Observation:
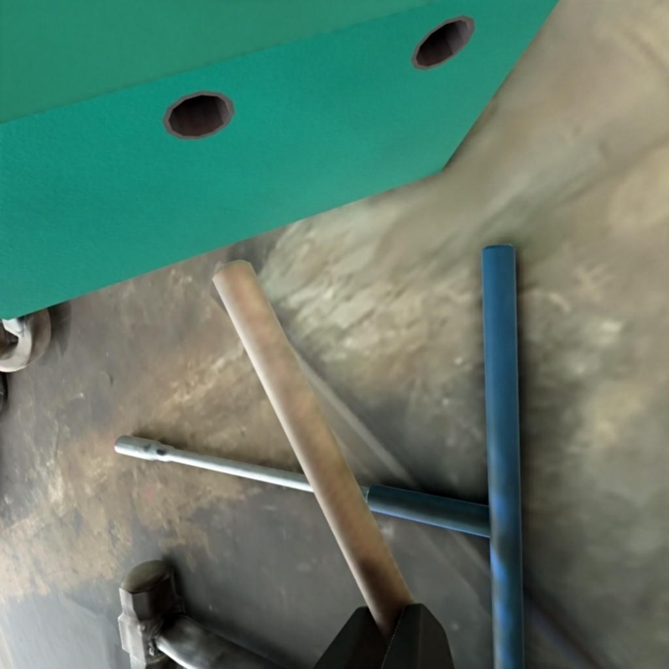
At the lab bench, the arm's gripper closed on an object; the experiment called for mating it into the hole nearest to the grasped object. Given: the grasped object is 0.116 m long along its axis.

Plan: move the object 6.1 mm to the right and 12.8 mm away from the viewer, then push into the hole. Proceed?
Not yet. That move goes the wrong way. Swing the object's rear end 4° to the left, pivoting on its leading end. Move the object 6.1 mm to the right and 12.8 mm toward the viewer. Then slide it straight in.
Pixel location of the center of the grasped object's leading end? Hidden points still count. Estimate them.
(229, 267)
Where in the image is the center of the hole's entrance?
(199, 116)
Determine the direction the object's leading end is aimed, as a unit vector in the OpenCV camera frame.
[-0.44, -0.89, 0.07]
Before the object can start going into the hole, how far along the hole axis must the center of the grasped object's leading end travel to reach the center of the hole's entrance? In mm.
30.3 mm
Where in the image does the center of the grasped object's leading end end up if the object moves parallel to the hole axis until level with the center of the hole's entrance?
(186, 155)
